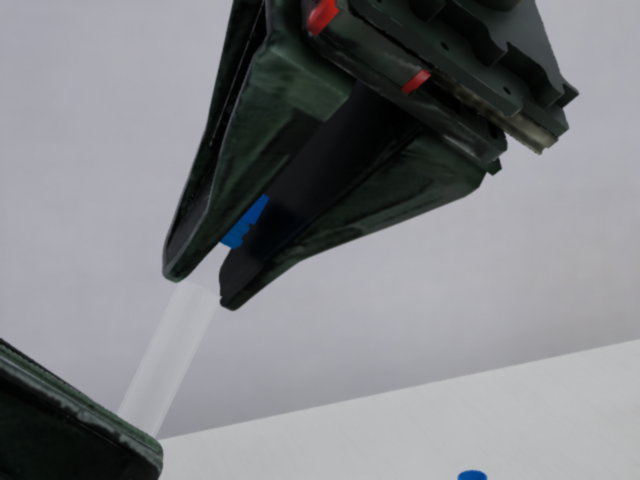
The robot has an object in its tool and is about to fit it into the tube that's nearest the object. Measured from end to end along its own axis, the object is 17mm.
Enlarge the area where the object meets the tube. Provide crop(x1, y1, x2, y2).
crop(150, 200, 250, 300)
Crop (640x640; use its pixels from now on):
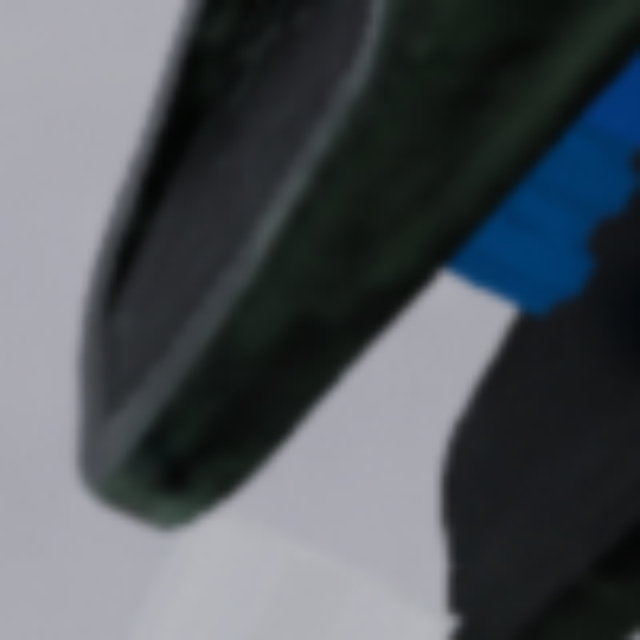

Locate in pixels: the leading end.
[446, 264]

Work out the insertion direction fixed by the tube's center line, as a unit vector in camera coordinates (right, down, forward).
[-0.42, 0.90, -0.11]

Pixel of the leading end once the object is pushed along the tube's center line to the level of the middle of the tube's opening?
[310, 552]

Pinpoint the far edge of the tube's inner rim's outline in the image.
[326, 561]

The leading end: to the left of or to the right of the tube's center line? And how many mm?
left, 0.8 mm

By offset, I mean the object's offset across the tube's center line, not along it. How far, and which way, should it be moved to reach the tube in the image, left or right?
0.8 mm right

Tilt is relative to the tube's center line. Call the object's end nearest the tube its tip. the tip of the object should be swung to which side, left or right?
right

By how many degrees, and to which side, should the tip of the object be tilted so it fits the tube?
2.6° to the right

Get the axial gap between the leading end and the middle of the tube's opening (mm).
13.4 mm

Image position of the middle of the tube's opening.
[327, 559]

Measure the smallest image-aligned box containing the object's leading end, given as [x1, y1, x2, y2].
[330, 204, 560, 325]

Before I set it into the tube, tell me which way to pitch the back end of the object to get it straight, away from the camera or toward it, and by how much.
Away from the camera by 7.1°

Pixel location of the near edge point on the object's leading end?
[442, 271]

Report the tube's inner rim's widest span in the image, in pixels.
273 px

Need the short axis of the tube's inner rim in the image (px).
5 px
